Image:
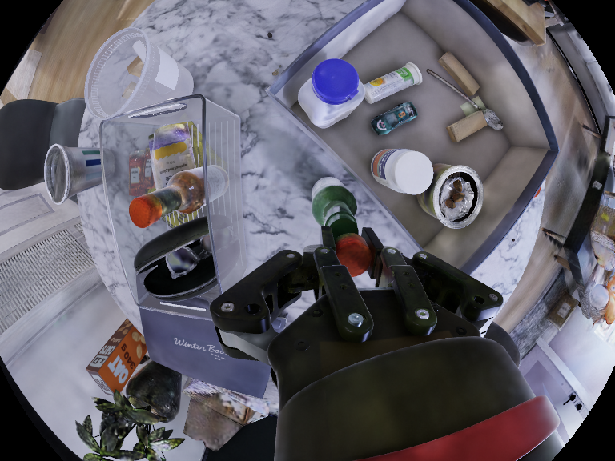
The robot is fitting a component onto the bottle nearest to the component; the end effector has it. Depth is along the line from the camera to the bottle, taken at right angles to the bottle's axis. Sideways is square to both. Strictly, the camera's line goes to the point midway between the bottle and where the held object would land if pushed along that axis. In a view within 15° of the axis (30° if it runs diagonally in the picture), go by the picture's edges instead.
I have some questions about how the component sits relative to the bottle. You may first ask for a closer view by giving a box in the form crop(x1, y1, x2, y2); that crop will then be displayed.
crop(300, 190, 400, 290)
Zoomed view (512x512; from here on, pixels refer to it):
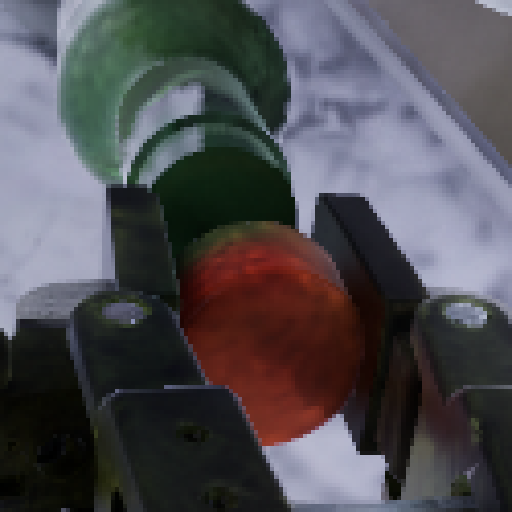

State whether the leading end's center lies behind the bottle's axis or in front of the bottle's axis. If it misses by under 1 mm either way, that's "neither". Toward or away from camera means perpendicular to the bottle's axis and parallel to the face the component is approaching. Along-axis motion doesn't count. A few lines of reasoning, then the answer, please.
Leading end at (248, 308), bottle at (219, 224)
Gap along the axis ≈ 10.8 mm
Pushed straight on, it lands at (238, 277)
Its miss has a component of 56.4 px away from the viewer
Scale that way ≈ 6.56 px/mm
Offset = 56.4 / 6.56 = 8.6 mm
Final answer: Behind
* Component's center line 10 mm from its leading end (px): (261, 345)
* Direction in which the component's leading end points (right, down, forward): [-0.01, -0.40, 0.92]
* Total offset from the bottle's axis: 8.6 mm
